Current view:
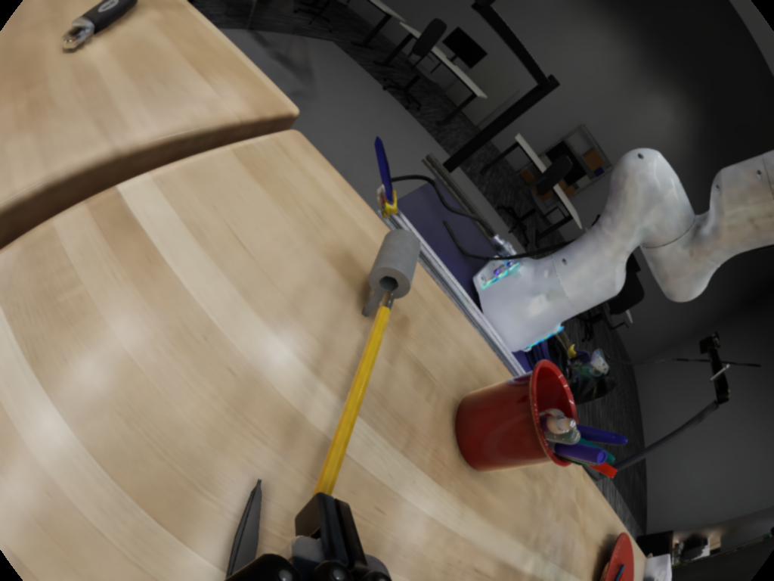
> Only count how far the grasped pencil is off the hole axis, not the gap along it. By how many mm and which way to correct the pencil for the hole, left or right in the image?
2.8 mm left
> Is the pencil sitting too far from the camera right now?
No
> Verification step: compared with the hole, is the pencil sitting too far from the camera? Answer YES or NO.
NO
